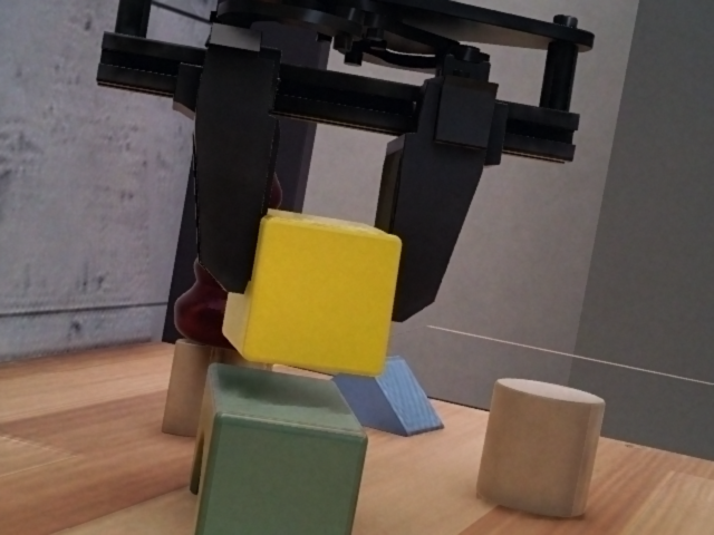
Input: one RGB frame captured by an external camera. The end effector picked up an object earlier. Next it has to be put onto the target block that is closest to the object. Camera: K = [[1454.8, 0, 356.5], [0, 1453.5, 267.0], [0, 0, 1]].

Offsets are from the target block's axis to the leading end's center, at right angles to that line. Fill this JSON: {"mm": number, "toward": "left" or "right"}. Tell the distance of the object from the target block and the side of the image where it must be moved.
{"mm": 2.2, "toward": "left"}

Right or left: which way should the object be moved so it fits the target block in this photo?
left
